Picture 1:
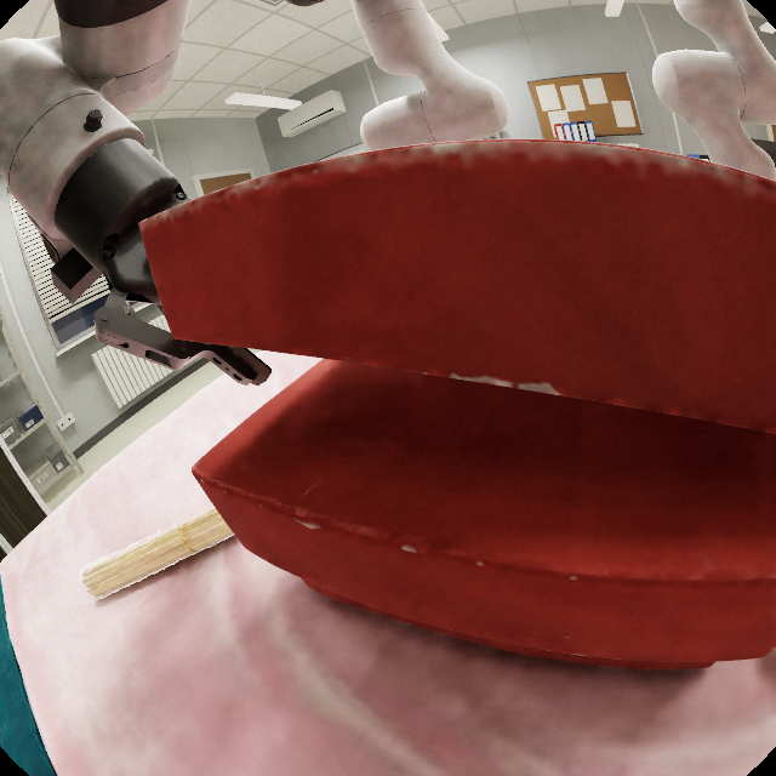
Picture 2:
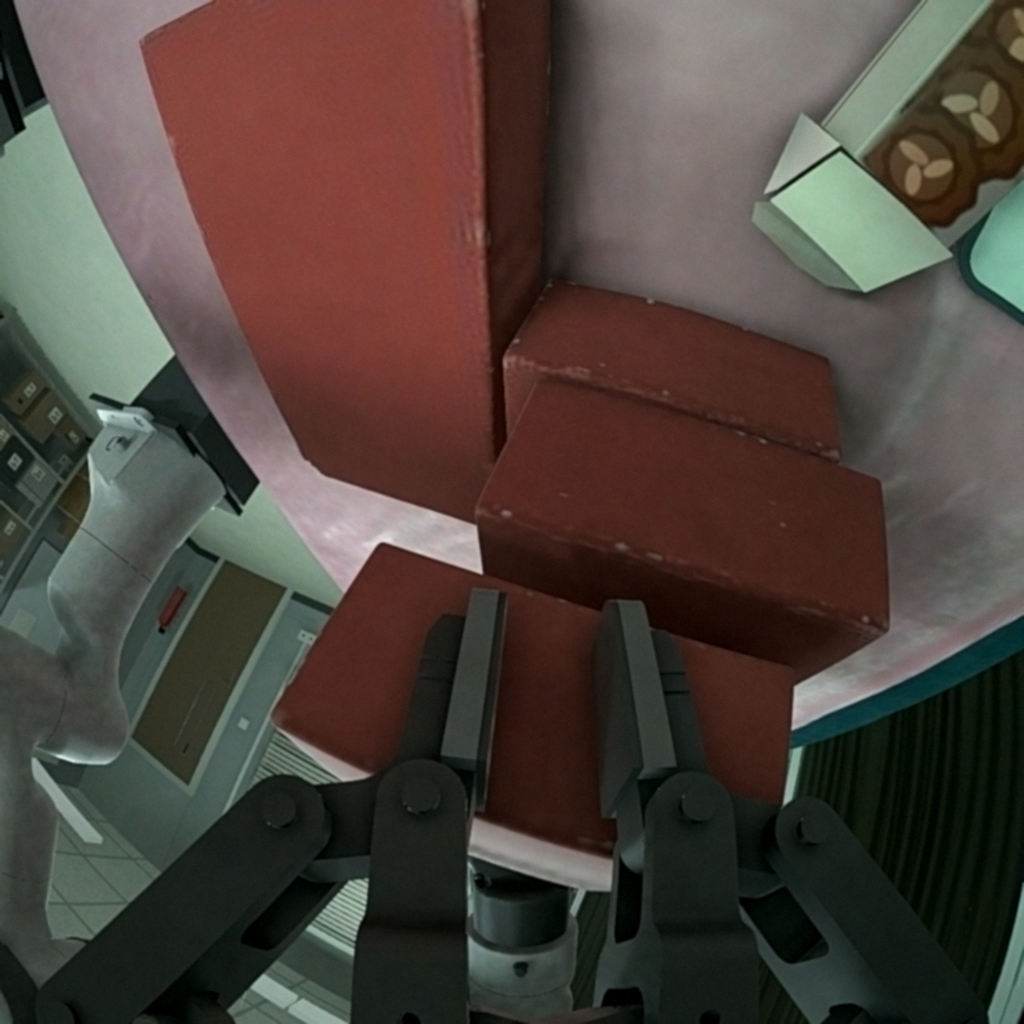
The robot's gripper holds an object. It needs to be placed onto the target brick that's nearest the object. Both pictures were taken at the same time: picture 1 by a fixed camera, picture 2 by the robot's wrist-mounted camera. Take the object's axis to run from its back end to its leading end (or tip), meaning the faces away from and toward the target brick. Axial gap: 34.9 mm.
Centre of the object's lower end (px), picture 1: (482, 303)
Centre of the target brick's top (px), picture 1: (481, 413)
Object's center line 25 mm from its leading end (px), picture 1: (480, 237)
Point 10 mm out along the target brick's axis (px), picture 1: (478, 389)
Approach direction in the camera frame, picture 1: [0.26, 0.86, 0.44]
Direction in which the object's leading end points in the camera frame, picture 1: [0.11, 0.84, 0.53]
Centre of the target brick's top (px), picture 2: (613, 686)
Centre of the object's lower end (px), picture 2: (545, 744)
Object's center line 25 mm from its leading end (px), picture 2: (527, 795)
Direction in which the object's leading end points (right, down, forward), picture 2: [0.33, -0.69, 0.64]
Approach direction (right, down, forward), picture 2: [0.34, -0.80, 0.50]
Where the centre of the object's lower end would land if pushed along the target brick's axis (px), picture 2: (569, 673)
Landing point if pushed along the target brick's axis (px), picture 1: (495, 384)
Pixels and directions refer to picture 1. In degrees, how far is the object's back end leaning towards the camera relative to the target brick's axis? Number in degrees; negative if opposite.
4
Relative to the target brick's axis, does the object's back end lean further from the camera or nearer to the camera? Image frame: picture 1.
Nearer
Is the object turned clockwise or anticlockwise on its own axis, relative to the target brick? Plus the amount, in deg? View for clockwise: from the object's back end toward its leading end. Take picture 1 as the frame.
0 deg
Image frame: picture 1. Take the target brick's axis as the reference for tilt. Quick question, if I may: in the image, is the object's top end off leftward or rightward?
It is off 9° rightward.
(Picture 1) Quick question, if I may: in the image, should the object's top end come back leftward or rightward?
It should come back 9° leftward.
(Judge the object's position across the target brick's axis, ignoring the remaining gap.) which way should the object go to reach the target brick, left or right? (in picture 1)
left
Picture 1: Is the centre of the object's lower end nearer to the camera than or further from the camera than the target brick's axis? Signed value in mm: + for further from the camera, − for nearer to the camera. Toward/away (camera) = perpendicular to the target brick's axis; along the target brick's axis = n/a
19.9
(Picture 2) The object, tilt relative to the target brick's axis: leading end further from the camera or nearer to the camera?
Further
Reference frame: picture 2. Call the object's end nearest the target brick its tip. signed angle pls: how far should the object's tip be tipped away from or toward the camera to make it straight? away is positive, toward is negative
-10°
